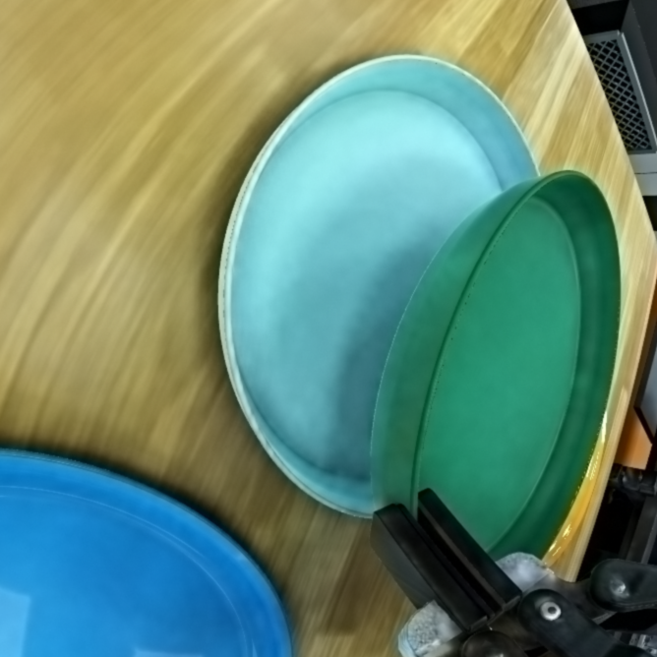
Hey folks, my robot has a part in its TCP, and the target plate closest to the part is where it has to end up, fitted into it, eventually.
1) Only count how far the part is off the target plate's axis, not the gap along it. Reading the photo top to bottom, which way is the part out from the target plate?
Toward the bottom
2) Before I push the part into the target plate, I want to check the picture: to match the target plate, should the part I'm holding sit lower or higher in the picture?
higher
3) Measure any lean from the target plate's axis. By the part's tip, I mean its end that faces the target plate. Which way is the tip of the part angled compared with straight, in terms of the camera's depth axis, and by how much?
Toward the camera, 5.6°
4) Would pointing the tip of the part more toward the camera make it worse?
Yes
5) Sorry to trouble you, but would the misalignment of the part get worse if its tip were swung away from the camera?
No
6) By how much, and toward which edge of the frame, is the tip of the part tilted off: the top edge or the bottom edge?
3.2° toward the top edge
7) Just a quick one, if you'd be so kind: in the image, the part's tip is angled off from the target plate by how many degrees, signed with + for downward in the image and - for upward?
-3.2°
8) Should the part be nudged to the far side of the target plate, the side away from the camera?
No
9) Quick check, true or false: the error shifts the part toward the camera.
False
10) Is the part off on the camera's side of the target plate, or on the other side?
the other side
